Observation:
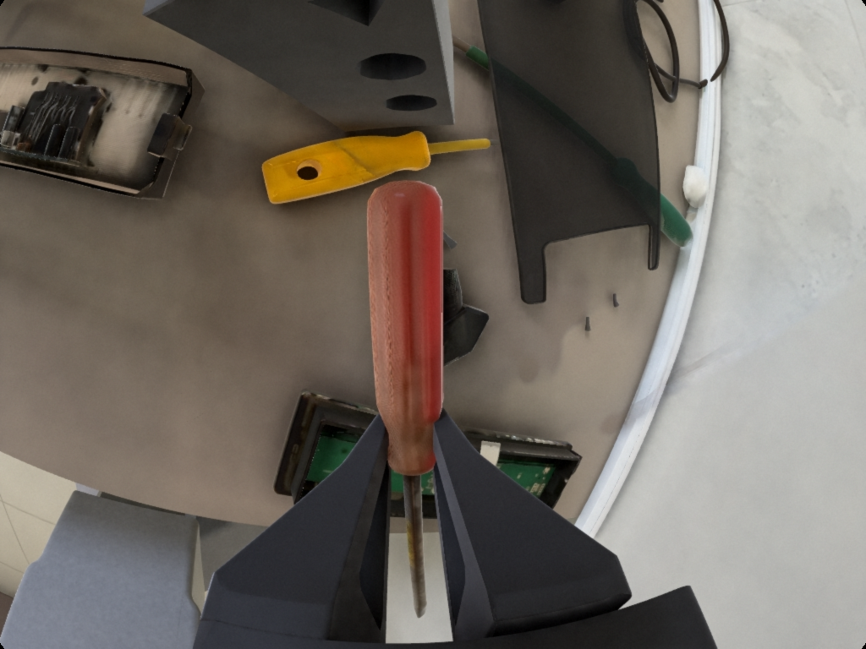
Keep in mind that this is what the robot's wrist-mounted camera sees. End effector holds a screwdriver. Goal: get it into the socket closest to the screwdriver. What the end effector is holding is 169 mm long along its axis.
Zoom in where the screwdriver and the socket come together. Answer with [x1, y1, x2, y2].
[140, 0, 680, 540]
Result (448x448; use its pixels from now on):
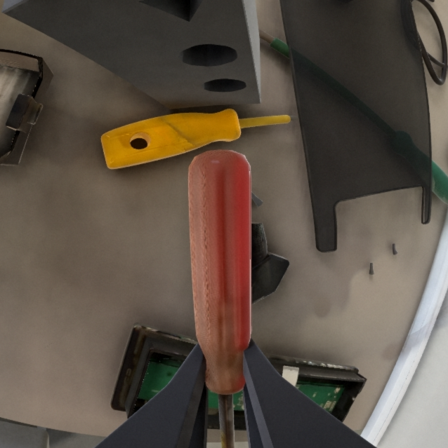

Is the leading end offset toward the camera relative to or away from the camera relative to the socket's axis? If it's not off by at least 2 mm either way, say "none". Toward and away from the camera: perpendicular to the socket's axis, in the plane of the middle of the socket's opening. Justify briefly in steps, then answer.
Leading end at x=219, y=149, socket at x=208, y=56
Gap along the axis ≈ 34.1 mm
Pushed straight in, it lands at x=219, y=42
Its miss has a component of 13.3 px toward the camera
Scale that way ≈ 1.26 px/mm
Offset = 13.3 / 1.26 = 10.6 mm
=> Toward
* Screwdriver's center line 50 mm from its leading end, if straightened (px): x=223, y=314
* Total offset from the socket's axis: 11.1 mm
